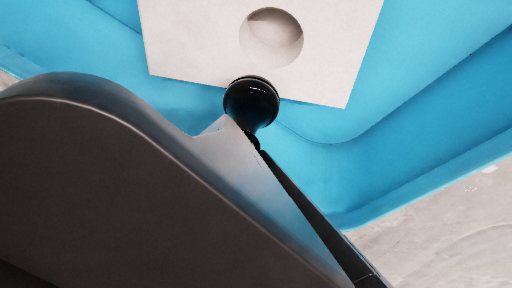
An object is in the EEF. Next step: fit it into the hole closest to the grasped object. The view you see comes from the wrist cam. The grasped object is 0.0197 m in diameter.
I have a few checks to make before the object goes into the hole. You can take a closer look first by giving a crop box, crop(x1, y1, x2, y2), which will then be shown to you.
crop(140, 0, 360, 220)
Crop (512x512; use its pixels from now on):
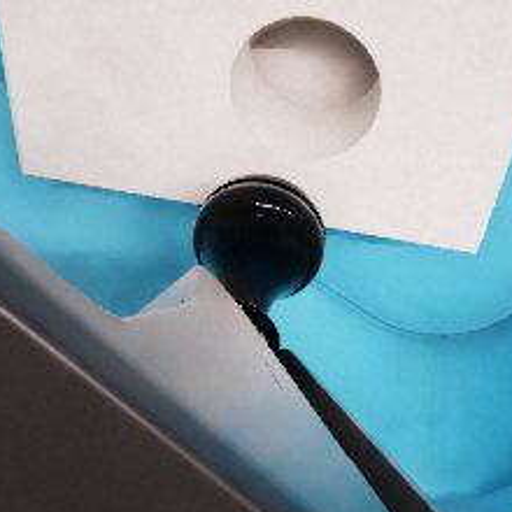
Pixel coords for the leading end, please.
[263, 226]
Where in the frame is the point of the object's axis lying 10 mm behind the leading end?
[251, 266]
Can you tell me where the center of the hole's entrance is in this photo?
[304, 92]
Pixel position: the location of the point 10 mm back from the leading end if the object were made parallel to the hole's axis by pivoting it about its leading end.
[251, 268]
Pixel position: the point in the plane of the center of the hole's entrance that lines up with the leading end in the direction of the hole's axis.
[280, 165]
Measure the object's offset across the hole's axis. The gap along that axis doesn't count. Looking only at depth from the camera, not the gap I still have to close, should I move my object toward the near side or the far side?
Toward the near side.
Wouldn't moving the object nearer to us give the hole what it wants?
Yes
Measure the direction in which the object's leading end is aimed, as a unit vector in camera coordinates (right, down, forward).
[0.16, -0.67, 0.72]
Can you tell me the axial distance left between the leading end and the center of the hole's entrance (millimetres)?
17
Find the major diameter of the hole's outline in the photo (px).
153
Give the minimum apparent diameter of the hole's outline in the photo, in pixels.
141
